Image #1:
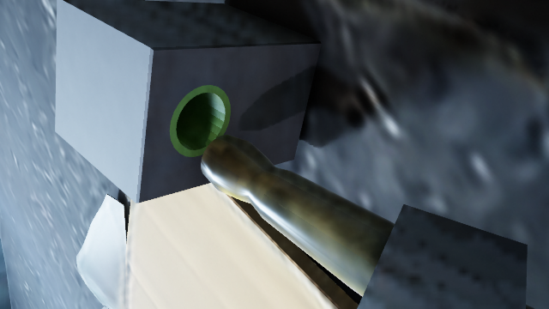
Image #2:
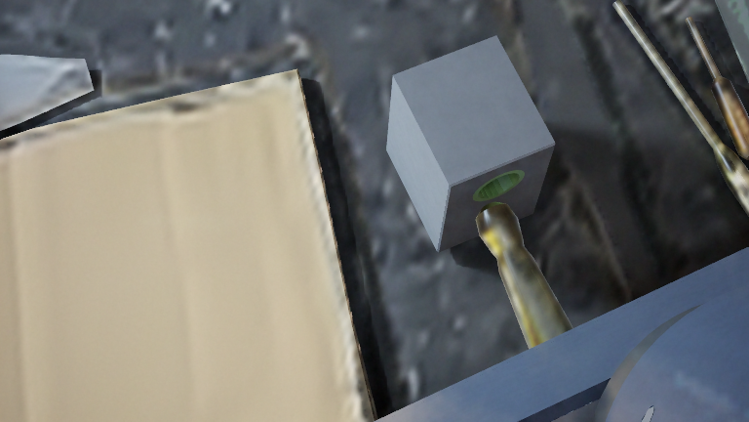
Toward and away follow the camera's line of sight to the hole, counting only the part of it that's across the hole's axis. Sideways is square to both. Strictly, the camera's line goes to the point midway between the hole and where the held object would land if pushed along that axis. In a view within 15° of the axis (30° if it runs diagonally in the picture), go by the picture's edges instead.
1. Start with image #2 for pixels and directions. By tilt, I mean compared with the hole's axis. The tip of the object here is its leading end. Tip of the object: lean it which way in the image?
Left

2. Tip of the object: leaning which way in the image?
Right

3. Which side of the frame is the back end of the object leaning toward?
Left

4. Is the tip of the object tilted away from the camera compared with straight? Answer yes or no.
no

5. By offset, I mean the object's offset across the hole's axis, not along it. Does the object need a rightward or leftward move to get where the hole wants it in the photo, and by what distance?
Rightward, 5 mm

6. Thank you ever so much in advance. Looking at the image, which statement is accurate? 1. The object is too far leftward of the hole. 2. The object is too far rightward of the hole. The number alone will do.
1

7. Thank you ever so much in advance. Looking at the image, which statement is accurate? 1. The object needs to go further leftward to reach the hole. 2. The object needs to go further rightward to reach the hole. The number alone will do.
2
